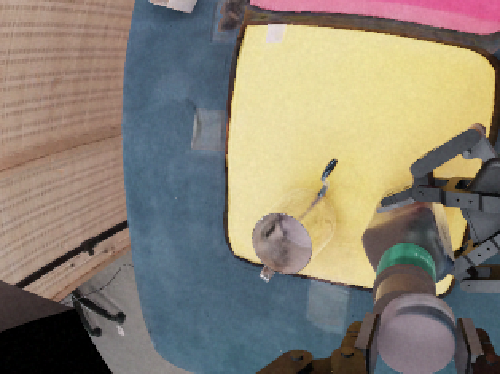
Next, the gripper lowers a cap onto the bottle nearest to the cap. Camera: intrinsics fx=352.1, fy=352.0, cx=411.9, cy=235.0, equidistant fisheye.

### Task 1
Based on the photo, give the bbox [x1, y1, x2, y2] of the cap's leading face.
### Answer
[380, 291, 455, 353]
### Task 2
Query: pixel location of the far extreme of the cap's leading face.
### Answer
(414, 353)
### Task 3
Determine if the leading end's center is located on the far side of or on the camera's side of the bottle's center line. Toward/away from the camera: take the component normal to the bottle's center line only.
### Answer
far side
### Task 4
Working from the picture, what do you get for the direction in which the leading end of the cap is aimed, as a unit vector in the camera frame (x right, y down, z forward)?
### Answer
[0.03, -0.34, 0.94]
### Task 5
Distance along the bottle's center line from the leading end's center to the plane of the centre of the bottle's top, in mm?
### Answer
3.3 mm
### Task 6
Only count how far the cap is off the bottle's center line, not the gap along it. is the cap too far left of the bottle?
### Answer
no
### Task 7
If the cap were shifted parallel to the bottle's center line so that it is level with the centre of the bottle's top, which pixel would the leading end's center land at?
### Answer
(417, 320)
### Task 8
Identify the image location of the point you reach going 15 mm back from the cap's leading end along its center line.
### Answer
(417, 341)
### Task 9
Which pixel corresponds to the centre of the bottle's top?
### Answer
(401, 316)
